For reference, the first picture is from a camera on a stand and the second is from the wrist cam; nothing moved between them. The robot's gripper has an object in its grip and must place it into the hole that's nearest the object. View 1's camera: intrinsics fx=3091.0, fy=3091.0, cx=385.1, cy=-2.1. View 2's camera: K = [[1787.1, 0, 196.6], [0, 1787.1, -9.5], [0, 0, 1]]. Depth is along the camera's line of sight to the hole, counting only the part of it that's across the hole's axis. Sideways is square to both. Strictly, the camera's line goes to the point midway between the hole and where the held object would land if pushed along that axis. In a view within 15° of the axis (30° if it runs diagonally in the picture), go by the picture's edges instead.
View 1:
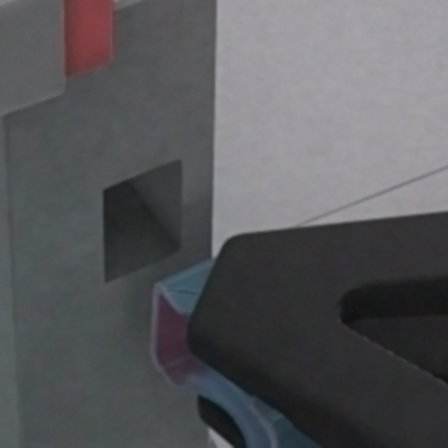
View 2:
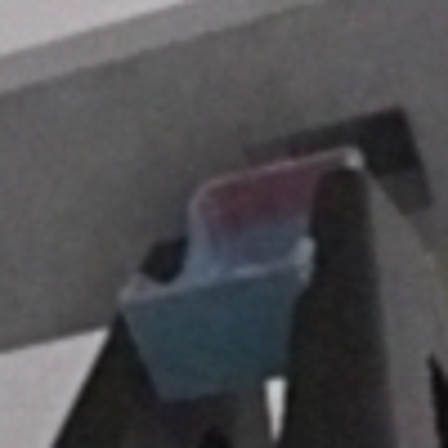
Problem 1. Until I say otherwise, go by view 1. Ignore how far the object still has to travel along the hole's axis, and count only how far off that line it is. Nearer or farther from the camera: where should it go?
nearer
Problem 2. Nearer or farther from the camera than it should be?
farther
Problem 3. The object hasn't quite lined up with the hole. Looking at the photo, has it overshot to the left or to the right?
It has overshot to the left.
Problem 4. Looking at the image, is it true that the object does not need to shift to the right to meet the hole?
No
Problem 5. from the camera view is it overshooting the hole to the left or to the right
to the left
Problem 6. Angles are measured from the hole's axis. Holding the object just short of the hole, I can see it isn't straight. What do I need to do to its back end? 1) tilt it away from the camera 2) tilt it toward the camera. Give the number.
2
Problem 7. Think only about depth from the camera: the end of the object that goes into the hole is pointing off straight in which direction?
Toward the camera
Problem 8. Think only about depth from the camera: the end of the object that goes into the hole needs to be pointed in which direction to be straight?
Away from the camera
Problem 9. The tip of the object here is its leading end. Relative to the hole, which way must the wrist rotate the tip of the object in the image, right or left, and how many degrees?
Right, 2 degrees
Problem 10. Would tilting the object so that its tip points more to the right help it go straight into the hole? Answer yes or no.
yes
